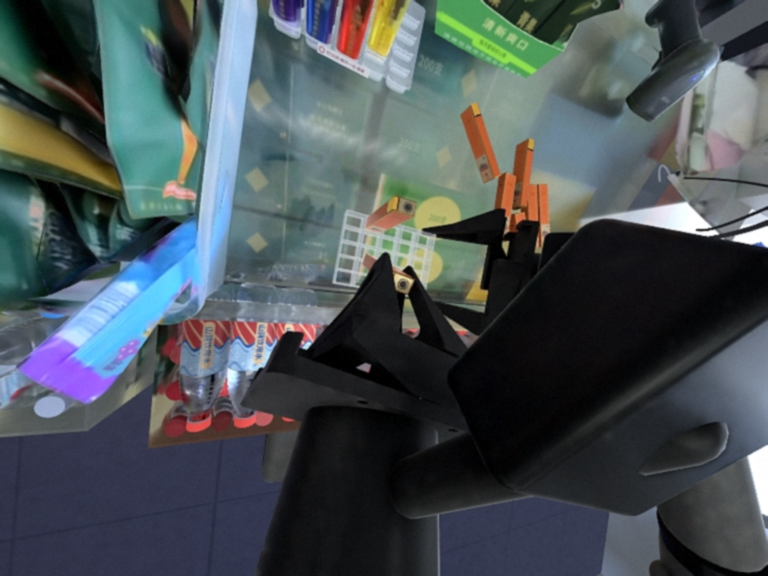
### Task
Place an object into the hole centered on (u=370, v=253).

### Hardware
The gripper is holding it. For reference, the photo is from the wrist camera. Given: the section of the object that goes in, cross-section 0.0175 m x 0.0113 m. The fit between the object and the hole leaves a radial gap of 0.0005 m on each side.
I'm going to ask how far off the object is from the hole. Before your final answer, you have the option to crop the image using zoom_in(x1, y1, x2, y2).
zoom_in(330, 210, 430, 310)
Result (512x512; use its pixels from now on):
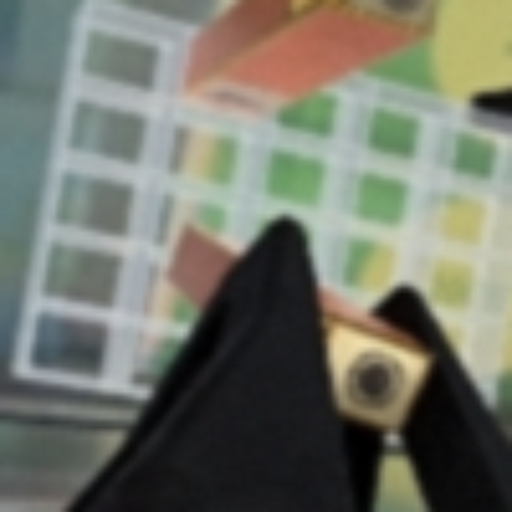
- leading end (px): [217, 267]
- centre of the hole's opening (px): [207, 221]
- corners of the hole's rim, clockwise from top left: [167, 176], [258, 198], [246, 265], [154, 245]
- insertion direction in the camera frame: [-0.34, -0.06, 0.94]
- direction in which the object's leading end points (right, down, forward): [-0.25, -0.26, 0.93]

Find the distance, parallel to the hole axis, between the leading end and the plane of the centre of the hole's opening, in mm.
Unclear from this far: probably 0 to 18 mm. A closer look would settle it.
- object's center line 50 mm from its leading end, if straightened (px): [319, 251]
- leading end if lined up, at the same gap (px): [223, 217]
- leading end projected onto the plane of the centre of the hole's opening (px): [202, 269]

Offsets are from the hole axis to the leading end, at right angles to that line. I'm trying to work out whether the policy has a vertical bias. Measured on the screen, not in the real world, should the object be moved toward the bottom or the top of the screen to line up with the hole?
Top

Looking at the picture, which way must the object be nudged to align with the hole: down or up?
Up

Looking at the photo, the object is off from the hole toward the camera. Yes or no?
Yes

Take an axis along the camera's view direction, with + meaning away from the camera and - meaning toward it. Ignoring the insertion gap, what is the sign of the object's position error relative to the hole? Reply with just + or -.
-

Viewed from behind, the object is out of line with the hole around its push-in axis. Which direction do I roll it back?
Counterclockwise

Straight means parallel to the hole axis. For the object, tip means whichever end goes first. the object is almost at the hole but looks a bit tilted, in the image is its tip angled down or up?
its tip is angled up.

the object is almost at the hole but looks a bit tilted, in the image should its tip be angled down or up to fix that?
its tip should be angled down.

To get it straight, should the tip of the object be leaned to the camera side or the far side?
Lean it 7° to the camera side.

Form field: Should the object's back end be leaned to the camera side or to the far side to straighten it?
The back end should be leaned 7° to the far side.
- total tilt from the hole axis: 13°
